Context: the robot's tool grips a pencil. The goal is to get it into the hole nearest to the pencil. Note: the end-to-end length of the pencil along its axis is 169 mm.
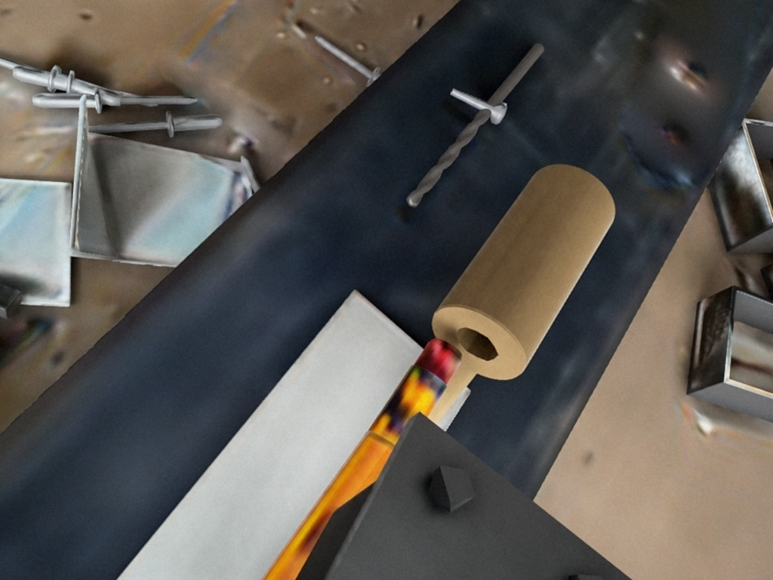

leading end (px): [449, 346]
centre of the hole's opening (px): [476, 344]
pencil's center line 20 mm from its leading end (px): [392, 429]
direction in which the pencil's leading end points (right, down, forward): [0.57, -0.77, 0.30]
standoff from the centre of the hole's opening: 3.1 mm
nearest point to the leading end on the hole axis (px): [469, 355]
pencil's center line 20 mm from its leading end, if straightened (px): [396, 424]
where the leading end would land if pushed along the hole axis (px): [456, 335]

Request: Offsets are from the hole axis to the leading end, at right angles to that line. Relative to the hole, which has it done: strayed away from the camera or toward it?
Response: away

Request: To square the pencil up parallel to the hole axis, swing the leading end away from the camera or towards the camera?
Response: away

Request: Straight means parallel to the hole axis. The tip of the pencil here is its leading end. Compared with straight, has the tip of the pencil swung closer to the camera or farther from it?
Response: closer
